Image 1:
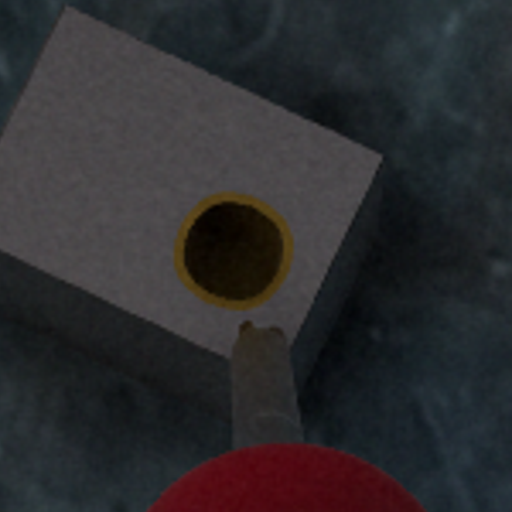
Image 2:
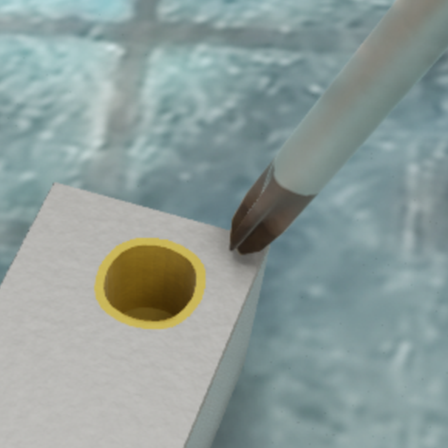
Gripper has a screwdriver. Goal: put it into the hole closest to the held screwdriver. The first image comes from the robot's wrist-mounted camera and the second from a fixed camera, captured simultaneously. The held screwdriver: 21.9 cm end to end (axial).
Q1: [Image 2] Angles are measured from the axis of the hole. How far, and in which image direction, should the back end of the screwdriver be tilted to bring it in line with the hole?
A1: 22.0° to the left

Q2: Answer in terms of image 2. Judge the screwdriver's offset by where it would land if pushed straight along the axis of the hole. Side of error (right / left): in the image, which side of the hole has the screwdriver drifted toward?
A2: Right

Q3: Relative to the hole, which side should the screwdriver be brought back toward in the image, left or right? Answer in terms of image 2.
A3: Left

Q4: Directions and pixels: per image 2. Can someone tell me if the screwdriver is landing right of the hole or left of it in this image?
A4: It's landing right of it.

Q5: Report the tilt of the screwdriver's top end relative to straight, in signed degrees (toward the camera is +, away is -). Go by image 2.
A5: -5.4°

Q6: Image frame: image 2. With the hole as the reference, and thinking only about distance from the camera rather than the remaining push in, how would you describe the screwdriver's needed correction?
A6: Closer to the camera

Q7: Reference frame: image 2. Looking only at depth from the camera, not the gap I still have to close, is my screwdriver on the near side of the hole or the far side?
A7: It's on the far side.
